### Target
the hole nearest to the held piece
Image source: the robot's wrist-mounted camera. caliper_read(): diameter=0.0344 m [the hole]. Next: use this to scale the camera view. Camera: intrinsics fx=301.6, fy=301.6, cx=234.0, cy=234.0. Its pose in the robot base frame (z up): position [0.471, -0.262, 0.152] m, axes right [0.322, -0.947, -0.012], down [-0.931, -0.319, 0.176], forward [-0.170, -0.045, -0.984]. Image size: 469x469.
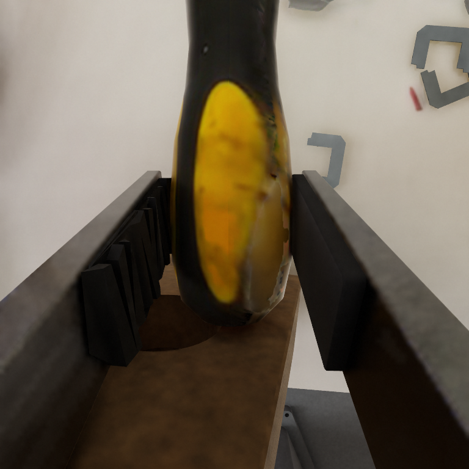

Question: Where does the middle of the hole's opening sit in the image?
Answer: (162, 317)

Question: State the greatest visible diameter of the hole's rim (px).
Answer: 127

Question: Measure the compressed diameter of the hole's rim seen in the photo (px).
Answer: 56

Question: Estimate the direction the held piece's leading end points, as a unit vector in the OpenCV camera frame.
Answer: [-0.01, 1.00, 0.05]

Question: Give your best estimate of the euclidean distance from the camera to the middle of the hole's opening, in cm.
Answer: 9.1 cm

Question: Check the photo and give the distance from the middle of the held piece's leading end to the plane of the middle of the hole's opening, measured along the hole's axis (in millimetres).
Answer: 0.8

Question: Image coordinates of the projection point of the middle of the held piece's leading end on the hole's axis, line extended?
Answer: (162, 314)

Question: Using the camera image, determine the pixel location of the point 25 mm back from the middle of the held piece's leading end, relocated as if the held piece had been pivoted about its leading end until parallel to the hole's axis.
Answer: (238, 233)

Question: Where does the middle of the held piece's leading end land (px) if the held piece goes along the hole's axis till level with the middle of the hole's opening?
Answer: (231, 321)

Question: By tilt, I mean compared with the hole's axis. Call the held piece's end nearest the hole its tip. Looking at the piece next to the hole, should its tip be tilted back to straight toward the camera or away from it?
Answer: Its tip should be tilted back away from the camera.

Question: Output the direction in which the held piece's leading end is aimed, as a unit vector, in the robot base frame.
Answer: [-0.94, -0.31, 0.13]

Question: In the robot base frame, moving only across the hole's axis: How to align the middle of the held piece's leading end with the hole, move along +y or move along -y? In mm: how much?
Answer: 19.0 mm +y

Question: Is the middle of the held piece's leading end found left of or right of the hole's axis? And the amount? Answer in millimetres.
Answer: 19.6 mm right

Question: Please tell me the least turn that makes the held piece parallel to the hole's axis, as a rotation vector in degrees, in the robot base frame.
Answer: [2, -7, -4]

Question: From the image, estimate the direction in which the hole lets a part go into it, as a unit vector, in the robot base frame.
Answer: [-0.97, -0.25, 0.00]
